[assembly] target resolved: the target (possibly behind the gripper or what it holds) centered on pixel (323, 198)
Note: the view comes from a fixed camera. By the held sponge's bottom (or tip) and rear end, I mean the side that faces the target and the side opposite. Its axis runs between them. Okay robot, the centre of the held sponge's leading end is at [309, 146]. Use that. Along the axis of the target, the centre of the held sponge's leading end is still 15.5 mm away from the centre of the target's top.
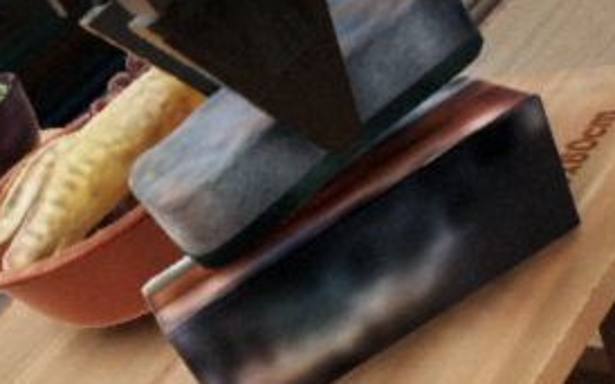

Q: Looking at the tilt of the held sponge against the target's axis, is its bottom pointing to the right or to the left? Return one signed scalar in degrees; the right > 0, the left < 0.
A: 8

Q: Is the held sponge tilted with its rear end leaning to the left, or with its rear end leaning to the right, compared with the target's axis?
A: left

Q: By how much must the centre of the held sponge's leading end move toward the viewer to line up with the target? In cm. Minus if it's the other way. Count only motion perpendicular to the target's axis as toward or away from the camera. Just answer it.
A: 0.83

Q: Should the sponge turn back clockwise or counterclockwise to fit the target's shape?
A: clockwise

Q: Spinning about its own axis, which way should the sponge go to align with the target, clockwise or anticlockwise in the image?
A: It should go clockwise.

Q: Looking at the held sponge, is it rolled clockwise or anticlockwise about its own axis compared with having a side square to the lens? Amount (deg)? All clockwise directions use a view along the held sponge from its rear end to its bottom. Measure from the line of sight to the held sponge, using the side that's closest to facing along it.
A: 13 deg anticlockwise

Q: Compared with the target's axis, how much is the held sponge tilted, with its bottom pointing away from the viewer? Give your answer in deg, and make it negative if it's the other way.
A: -4

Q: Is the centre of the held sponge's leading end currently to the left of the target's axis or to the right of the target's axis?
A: right

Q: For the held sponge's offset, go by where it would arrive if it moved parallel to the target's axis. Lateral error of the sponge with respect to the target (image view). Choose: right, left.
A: Right

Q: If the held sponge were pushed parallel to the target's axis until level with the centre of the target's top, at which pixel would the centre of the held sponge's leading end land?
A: [327, 183]

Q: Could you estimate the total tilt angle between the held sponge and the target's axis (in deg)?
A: 9
